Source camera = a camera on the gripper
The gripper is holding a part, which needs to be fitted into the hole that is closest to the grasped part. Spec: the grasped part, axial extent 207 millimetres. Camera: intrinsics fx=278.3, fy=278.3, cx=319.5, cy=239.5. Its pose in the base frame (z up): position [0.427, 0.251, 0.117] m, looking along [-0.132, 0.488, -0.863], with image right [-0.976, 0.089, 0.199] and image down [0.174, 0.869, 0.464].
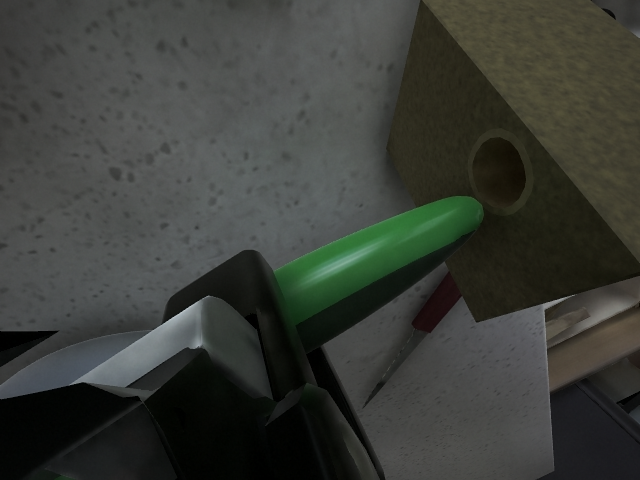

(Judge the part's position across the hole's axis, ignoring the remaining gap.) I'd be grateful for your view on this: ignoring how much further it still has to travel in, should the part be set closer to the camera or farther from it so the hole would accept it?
closer
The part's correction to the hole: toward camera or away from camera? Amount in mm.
Toward camera, 4 mm.
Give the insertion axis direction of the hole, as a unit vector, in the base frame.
[-0.99, -0.13, 0.00]
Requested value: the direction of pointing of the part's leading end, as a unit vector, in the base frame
[-0.94, -0.31, -0.11]
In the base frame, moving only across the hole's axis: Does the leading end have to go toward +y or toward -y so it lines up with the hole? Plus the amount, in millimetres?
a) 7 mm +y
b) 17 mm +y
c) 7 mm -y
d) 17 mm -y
c
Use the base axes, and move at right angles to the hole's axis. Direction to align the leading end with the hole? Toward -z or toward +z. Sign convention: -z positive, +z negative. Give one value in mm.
-1
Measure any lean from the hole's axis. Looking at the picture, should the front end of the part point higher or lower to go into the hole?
lower
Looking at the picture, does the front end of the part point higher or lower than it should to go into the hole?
higher
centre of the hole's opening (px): (495, 174)
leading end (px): (477, 205)
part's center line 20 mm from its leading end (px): (407, 245)
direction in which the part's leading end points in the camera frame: [0.87, -0.49, 0.07]
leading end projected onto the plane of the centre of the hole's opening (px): (489, 201)
